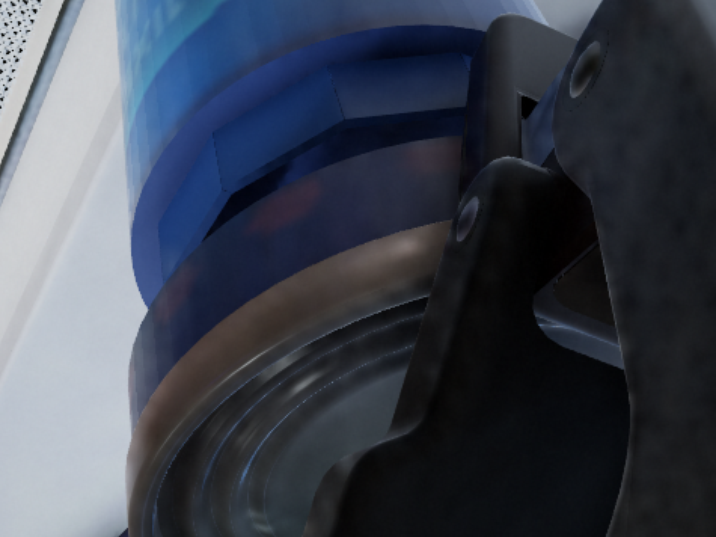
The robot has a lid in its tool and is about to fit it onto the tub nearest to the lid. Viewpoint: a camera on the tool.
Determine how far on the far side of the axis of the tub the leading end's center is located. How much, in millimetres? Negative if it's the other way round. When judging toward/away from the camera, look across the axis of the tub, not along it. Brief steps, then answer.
Leading end at x=418, y=360, tub at x=399, y=297
Gap along the axis ≈ 13.7 mm
Pushed straight on, it lands at x=393, y=284
Its miss has a component of 14.6 px towards the camera
Scale that way ≈ 4.68 px/mm
Offset = 14.6 / 4.68 = 3.1 mm
Answer: -3.1

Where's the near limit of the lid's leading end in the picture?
x=351, y=157

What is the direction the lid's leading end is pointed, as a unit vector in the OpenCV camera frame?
[-0.21, -0.67, 0.71]

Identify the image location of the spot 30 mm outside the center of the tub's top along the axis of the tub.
x=459, y=479

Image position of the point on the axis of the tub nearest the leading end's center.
x=424, y=373

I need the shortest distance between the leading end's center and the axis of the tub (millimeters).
3.1
